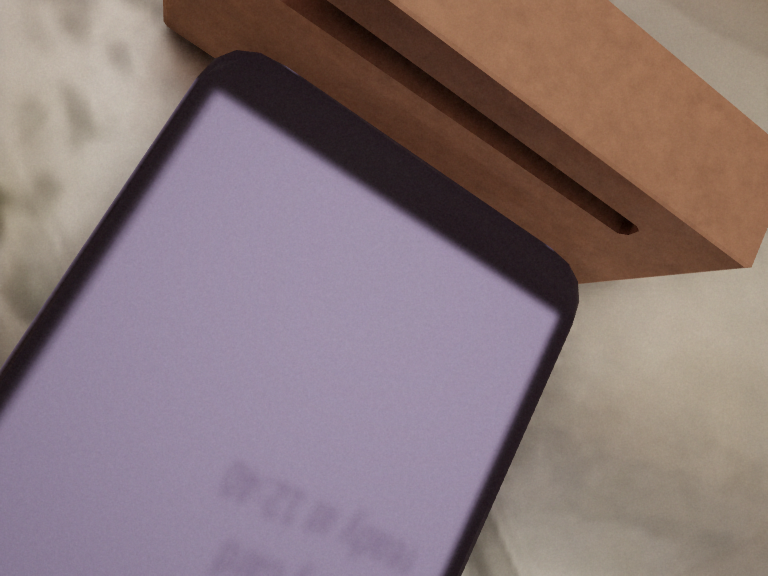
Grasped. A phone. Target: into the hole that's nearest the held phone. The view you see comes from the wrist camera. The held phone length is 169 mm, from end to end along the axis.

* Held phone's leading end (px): [423, 167]
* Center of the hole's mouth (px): [458, 112]
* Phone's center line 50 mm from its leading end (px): [276, 437]
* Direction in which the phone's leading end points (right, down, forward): [0.46, -0.86, 0.23]
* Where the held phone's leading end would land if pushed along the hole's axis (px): [447, 123]
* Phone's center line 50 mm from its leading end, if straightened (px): [275, 435]
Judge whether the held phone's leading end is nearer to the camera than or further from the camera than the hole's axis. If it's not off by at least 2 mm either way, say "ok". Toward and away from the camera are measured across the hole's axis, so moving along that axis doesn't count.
Further
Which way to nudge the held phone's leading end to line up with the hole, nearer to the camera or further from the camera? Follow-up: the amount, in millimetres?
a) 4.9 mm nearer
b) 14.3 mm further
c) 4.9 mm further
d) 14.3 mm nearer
a
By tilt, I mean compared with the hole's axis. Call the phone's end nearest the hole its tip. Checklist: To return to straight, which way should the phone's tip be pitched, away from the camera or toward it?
The tip should be pitched 2° toward the camera.
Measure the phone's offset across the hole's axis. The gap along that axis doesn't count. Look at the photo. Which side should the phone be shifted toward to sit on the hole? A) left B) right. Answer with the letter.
B
